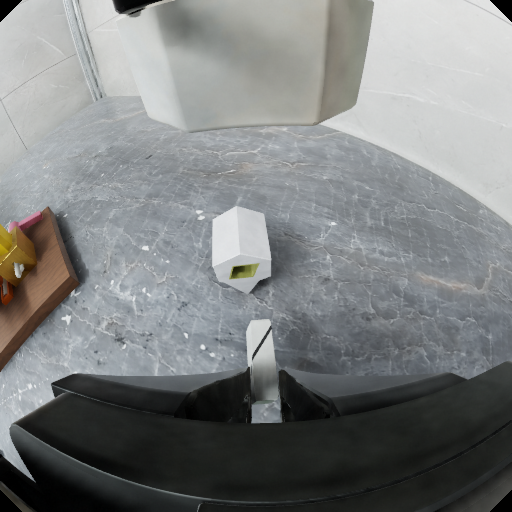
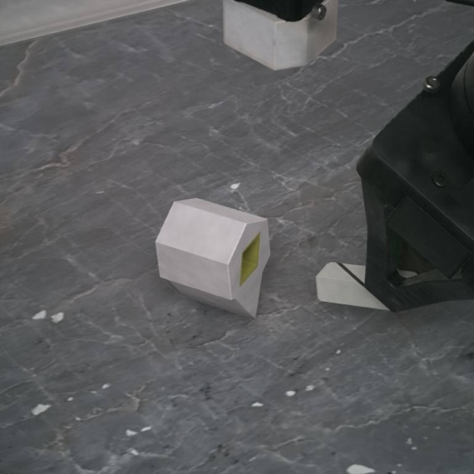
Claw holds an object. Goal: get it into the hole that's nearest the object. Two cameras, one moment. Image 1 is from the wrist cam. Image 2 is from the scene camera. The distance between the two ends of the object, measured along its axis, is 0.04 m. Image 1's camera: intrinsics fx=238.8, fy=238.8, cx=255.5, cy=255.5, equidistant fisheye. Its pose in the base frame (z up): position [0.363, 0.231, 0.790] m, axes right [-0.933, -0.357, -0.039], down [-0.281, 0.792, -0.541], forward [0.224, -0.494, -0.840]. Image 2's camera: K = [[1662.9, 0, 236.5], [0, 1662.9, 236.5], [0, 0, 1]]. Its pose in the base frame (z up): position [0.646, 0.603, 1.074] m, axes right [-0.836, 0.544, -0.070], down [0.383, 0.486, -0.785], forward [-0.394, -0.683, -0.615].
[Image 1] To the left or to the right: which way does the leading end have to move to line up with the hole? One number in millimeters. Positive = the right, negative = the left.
-4.8
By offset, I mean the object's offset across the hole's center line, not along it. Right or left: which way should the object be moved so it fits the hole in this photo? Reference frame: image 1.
left
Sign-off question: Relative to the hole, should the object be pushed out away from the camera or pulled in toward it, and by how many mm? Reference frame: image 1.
In toward the camera, 4.0 mm
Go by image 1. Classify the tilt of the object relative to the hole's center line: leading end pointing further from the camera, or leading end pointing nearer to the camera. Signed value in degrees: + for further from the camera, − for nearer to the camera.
13
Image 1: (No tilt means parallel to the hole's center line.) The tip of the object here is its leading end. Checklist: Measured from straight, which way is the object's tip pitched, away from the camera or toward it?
The tip is pitched 13° away from the camera.
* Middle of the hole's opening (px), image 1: (243, 271)
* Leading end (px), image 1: (257, 323)
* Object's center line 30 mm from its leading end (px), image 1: (262, 381)
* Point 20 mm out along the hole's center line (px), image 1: (246, 306)
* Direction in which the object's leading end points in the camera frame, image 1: [-0.07, -0.69, 0.72]
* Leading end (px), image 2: (321, 281)
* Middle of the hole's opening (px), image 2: (249, 259)
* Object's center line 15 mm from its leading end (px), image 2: (355, 285)
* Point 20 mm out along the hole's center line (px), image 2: (295, 273)
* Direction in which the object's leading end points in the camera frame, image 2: [-0.81, -0.09, 0.58]
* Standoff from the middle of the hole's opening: 28.3 mm
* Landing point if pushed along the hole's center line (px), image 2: (256, 260)
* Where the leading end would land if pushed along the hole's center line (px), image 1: (252, 274)
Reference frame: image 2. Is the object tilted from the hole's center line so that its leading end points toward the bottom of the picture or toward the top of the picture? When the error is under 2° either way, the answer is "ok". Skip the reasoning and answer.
Down
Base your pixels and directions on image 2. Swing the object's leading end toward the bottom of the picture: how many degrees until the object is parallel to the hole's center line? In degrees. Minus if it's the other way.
-8
